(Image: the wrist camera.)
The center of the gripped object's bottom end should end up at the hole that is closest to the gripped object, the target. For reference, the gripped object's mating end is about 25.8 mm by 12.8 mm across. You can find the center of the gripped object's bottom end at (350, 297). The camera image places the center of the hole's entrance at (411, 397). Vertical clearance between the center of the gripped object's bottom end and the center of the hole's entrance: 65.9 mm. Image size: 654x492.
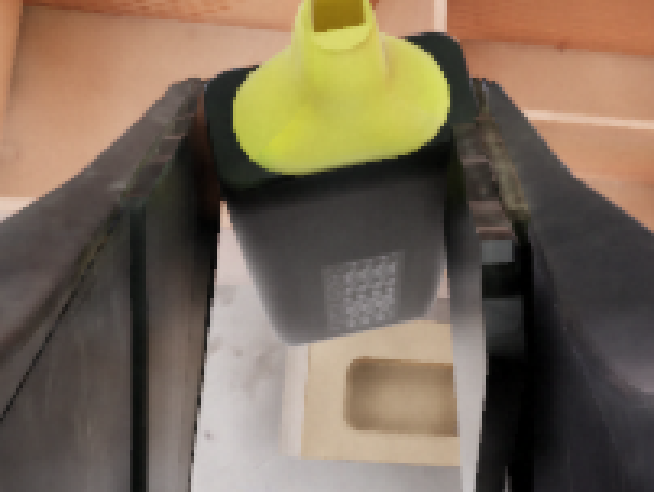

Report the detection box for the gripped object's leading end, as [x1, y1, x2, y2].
[265, 244, 436, 353]
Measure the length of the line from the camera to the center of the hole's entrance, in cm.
26.9 cm
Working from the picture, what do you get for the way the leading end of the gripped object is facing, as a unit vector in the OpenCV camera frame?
[-0.04, 0.47, 0.88]
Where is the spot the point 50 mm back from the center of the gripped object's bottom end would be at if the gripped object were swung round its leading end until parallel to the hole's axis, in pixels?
(425, 257)
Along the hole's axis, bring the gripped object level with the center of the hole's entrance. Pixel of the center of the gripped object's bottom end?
(293, 328)
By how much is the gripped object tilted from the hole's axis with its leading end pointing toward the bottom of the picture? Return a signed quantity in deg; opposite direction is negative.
10
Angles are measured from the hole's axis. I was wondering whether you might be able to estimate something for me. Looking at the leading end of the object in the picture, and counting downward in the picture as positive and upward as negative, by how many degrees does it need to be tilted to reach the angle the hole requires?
-10°
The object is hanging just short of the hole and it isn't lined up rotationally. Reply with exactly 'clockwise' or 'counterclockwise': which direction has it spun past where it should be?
counterclockwise
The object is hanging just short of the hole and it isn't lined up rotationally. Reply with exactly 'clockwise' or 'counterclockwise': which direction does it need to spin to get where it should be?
clockwise
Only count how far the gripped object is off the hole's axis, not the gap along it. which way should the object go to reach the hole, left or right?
right
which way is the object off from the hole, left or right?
left
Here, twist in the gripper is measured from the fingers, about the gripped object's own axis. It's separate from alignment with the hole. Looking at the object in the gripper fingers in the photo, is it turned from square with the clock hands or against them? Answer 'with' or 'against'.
against
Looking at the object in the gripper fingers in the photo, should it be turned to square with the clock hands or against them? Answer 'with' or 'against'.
with
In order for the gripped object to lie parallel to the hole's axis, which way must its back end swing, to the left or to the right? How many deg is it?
Right, 11°
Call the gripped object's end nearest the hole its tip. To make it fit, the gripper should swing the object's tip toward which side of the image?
Left
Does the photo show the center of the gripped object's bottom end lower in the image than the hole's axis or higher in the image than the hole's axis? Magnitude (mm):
Higher, 13.1 mm
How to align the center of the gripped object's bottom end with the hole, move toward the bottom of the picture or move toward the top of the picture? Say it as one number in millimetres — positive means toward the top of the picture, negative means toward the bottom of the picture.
-13.1
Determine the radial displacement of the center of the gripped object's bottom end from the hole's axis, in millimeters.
27.8 mm
